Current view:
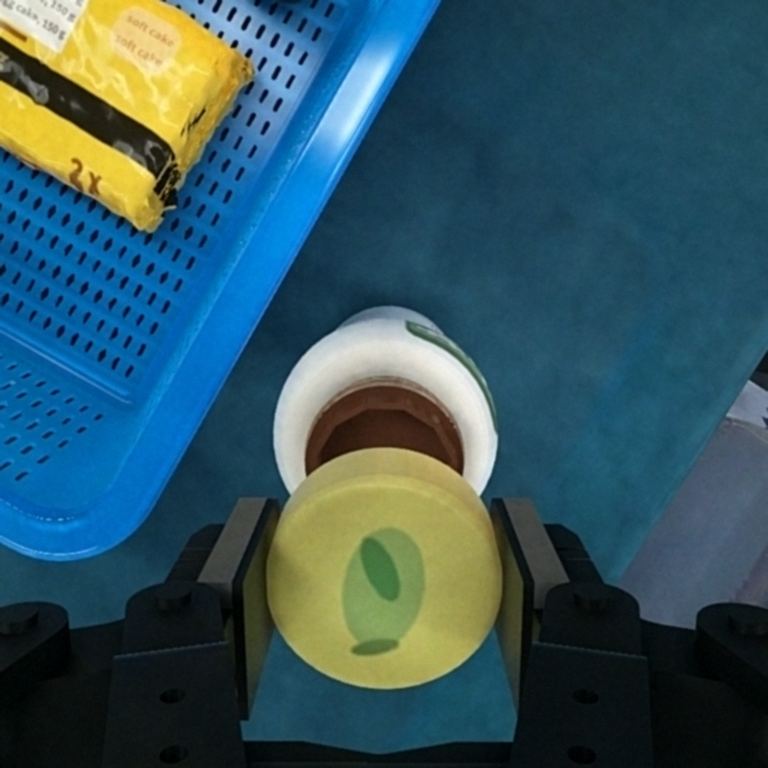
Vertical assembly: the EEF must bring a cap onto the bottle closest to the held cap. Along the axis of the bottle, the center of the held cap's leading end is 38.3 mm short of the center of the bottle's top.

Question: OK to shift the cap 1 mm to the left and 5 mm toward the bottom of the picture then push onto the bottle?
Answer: Not yet. That move goes the wrong way. Swing the cap's rear end 9.5 deg toward the top of the picture, pivoting on its leading end. Move the cap 1 mm to the left and 5 mm toward the top of the picture. Then slide it straight on.
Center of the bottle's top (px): [383, 475]
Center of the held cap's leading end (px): [385, 547]
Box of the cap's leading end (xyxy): [276, 445, 493, 641]
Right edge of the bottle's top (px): [458, 475]
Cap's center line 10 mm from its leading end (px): [384, 574]
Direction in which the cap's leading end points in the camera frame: [0.02, -0.28, 0.96]
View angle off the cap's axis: 27.2 deg
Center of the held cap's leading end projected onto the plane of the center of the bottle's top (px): [386, 495]
